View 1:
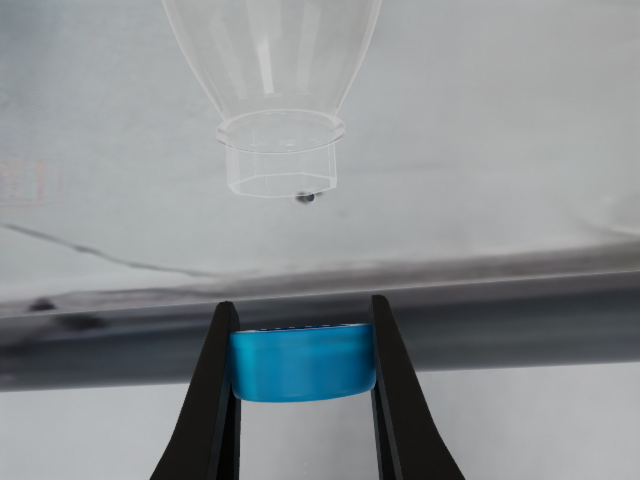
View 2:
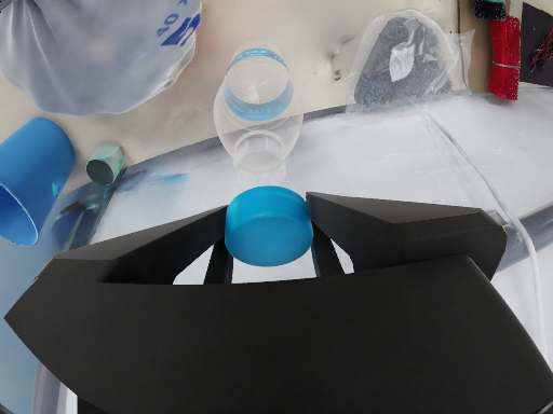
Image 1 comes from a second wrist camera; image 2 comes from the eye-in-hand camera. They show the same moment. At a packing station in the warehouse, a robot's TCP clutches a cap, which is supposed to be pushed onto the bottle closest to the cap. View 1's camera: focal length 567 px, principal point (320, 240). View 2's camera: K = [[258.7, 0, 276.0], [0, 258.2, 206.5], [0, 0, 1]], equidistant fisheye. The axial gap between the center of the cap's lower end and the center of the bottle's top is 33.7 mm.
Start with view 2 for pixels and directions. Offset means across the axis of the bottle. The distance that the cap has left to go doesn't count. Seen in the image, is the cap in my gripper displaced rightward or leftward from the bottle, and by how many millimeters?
Rightward, 2 mm
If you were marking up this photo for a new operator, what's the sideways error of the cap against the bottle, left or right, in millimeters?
Right, 2 mm
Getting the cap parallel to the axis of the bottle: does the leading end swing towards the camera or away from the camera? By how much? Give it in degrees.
Towards, 1 degree
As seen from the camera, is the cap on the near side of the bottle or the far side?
near
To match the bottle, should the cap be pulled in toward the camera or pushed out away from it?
Pushed out
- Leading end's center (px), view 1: (301, 327)
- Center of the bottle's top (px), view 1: (283, 186)
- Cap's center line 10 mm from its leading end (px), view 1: (303, 372)
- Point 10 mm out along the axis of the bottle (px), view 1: (286, 227)
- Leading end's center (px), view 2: (267, 216)
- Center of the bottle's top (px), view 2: (260, 170)
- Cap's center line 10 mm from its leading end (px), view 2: (268, 236)
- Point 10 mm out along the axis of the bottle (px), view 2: (260, 183)
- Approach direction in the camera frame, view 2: [-0.07, -0.71, 0.70]
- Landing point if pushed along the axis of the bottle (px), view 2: (264, 165)
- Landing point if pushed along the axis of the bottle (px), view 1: (293, 183)
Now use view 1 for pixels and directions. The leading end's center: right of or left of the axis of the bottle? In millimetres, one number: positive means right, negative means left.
2
